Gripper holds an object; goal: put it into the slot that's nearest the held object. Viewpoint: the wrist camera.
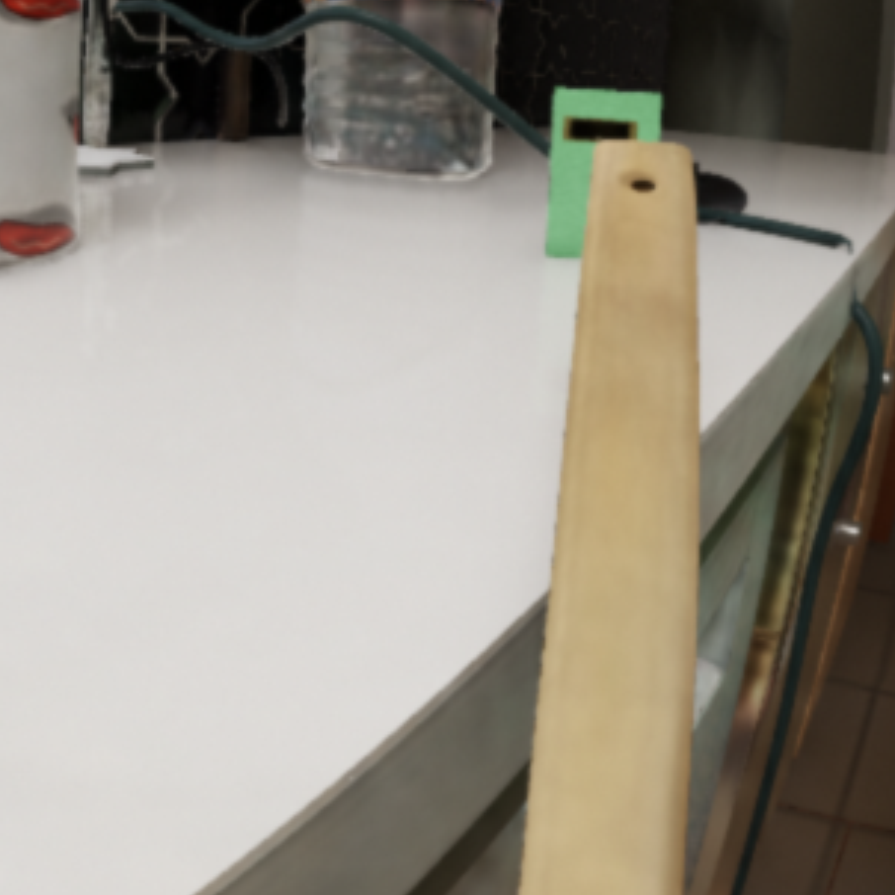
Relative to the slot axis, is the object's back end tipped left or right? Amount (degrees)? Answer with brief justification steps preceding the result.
Leading end at [642, 150]
50 mm back along its center line: [638, 268]
If it were straight, that would be at [671, 170]
The difference has a component of 27.9 px left
At about 4.83 px/mm, that's 27.9 / 4.83 = 5.8 mm
Its back end leans asin(5.8 / 50) = 7° that way, so its leading end points right
Answer: left, 7°
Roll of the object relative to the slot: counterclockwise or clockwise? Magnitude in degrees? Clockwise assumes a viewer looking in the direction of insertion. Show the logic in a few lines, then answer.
Across its leading end, its midline runs from [601, 149] to [683, 152]
Matched to the slot, that would run from [601, 147] to [683, 154]
So it's rolled about 3° counterclockwise
Answer: counterclockwise, 3°
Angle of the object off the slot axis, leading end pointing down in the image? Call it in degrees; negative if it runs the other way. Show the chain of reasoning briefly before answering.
Leading end at [642, 150]
50 mm back along its center line: [638, 268]
If it were straight, that would be at [671, 170]
The difference has a component of 101.3 px down in the image
At about 4.82 px/mm, that's 101.3 / 4.82 = 21.0 mm
Its back end leans asin(21.0 / 50) = 25° that way, so its leading end points up in the image
Answer: -25
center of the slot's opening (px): [600, 130]
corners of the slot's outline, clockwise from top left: [570, 118], [631, 122], [630, 142], [569, 138]
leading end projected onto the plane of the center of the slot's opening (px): [601, 122]
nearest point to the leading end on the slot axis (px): [641, 164]
